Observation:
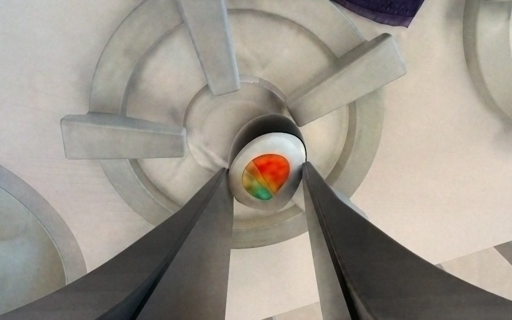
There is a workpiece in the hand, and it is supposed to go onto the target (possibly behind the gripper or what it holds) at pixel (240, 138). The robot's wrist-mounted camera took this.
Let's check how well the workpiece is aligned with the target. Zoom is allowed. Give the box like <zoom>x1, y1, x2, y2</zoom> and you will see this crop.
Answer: <zoom>190, 40, 390, 240</zoom>
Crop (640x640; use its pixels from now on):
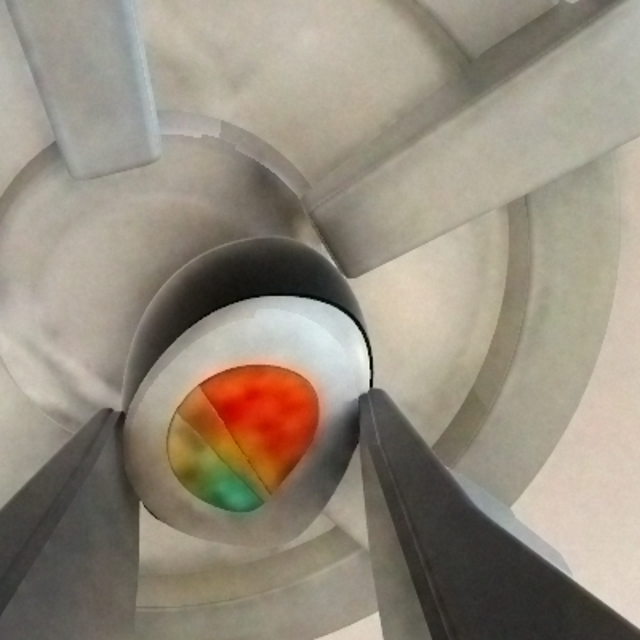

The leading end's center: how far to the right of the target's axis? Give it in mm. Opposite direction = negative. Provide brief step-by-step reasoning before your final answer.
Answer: Leading end at (243, 361), target at (162, 315)
Gap along the axis ≈ 13.2 mm
Pushed straight on, it lands at (235, 320)
Its miss has a component of 70.7 px to the right
Scale that way ≈ 7.36 px/mm
Offset = 70.7 / 7.36 = 9.6 mm
=> +9.6

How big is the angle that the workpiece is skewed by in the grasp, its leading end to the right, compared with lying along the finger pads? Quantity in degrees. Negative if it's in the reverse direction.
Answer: -5

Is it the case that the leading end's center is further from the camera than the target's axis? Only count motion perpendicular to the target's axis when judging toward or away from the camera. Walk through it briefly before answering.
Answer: Leading end at (243, 361), target at (162, 315)
Gap along the axis ≈ 13.2 mm
Pushed straight on, it lands at (235, 320)
Its miss has a component of 16.0 px further from the camera
Scale that way ≈ 6.78 px/mm
Offset = 16.0 / 6.78 = 2.4 mm
=> yes

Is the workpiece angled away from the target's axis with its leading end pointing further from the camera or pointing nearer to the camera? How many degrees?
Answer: 5 degrees further

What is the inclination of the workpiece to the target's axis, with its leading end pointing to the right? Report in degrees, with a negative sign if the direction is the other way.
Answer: +1

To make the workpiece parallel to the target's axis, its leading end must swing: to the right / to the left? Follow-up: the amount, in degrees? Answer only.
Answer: 1 degree left

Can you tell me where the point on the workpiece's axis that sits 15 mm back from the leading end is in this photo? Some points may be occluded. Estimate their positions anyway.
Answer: (251, 406)
